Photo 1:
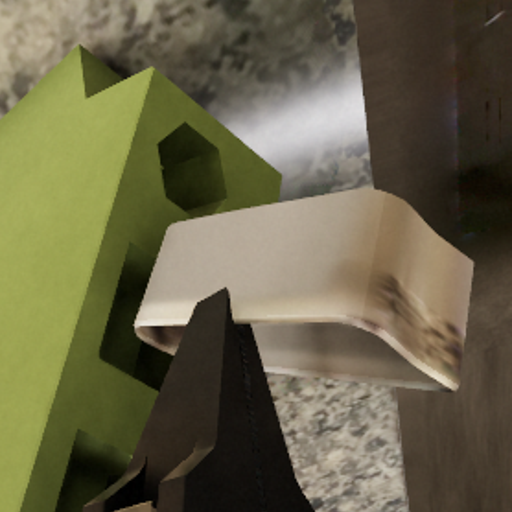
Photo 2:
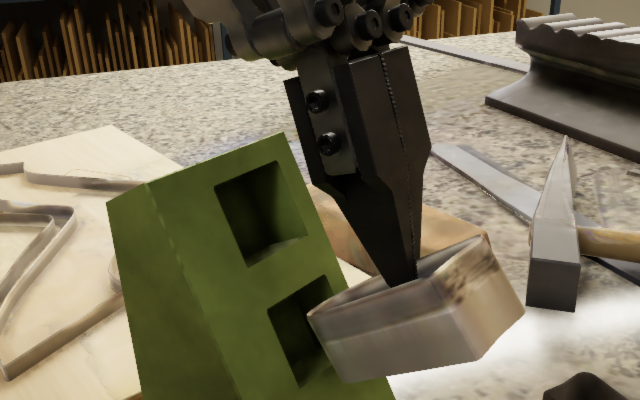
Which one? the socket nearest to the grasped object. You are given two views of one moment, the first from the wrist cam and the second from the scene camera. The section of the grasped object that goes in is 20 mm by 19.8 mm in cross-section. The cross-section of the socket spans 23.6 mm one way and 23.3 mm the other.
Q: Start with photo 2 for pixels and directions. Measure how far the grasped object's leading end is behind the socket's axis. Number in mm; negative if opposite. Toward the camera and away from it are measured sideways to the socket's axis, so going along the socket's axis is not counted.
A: 4.2

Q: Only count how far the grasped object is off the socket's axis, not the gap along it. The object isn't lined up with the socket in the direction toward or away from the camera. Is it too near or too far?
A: Too far

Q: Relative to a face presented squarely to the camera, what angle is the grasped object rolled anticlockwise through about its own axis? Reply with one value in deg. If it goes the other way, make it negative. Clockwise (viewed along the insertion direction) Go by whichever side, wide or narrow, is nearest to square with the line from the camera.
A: 15

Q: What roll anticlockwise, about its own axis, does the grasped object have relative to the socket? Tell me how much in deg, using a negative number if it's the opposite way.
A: 1

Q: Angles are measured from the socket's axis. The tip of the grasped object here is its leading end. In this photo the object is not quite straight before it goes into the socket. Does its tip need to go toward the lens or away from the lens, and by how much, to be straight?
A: Toward the lens, 3°

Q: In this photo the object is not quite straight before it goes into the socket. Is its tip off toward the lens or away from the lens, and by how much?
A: Away from the lens, 3°

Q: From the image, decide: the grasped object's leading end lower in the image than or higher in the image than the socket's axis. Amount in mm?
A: 2.9 mm lower

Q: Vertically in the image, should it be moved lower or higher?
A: Higher

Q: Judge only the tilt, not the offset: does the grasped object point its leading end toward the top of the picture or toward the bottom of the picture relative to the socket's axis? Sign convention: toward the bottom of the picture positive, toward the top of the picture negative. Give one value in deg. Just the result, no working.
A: 8
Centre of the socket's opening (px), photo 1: (157, 323)
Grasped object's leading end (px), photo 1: (163, 294)
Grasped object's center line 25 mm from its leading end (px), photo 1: (259, 292)
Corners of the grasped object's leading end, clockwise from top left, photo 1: (162, 236), (195, 258), (164, 354), (129, 333)
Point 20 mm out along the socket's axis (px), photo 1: (236, 309)
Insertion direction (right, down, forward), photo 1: [-0.69, 0.32, 0.65]
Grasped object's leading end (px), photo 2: (331, 338)
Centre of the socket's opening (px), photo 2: (312, 329)
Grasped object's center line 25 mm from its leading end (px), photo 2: (391, 319)
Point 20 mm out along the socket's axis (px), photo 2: (362, 324)
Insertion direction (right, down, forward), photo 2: [-0.63, 0.20, 0.75]
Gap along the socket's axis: 2.8 mm
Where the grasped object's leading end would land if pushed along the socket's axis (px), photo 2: (325, 338)
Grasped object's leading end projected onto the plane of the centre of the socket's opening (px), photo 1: (153, 296)
